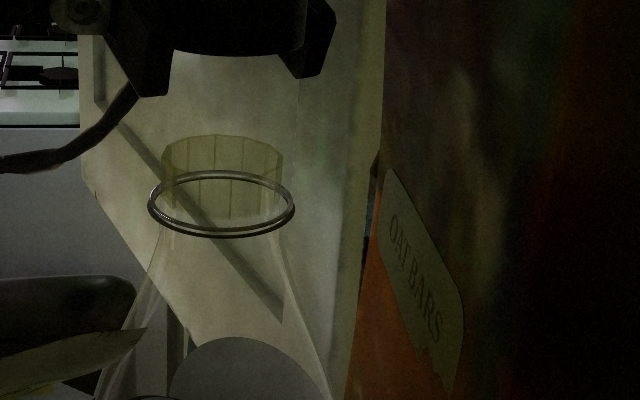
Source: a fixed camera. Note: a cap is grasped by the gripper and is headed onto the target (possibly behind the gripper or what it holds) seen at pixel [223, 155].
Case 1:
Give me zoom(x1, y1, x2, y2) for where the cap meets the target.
zoom(40, 0, 360, 320)
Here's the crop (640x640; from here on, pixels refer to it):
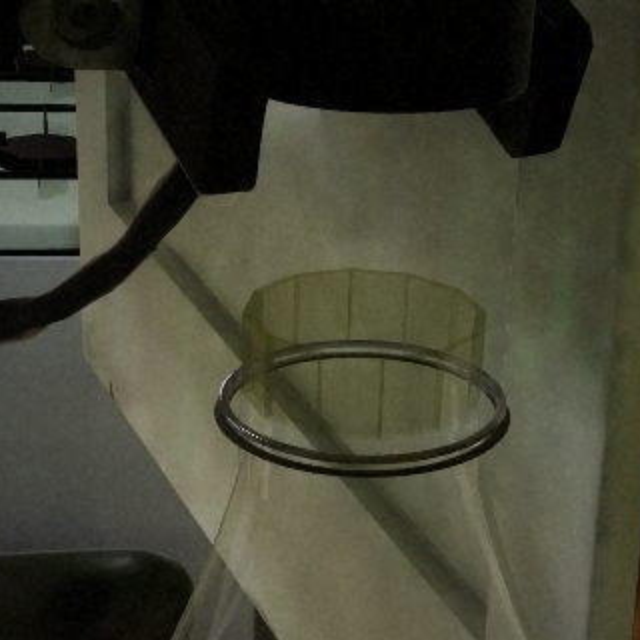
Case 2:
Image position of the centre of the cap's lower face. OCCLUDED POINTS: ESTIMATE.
[384, 83]
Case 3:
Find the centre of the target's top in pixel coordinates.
[366, 310]
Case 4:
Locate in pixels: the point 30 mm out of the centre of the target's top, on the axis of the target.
[372, 97]
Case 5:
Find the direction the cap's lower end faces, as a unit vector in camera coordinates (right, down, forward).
[-0.05, 0.93, 0.36]
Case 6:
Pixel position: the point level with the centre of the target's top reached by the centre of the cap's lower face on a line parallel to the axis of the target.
[377, 294]
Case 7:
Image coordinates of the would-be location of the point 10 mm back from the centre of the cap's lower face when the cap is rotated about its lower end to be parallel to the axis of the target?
[386, 8]
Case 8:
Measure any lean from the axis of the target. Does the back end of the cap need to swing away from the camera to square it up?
No
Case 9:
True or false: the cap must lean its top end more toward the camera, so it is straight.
True
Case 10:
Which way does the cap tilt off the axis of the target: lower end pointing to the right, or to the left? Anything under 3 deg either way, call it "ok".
ok
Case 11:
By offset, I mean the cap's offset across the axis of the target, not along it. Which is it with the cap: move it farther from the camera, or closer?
Move it closer to the camera, 6.0 mm.
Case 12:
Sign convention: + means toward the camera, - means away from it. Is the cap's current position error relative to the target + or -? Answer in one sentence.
The error is -.
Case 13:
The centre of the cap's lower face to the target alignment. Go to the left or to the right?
left
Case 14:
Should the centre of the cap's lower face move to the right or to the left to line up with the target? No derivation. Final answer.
left
